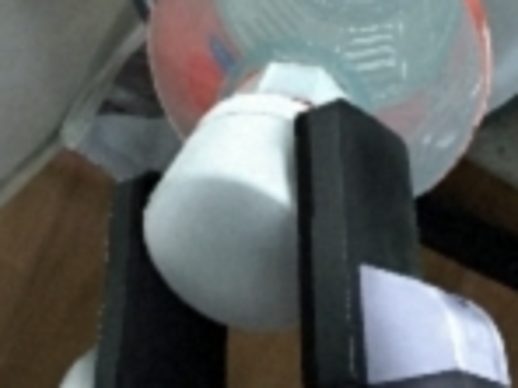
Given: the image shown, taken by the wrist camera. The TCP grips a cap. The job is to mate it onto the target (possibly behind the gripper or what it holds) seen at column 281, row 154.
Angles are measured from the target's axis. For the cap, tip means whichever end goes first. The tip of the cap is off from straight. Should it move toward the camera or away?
away
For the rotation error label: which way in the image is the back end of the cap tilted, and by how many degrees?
Left, 7°
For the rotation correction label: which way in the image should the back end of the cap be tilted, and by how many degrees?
Right, 7°
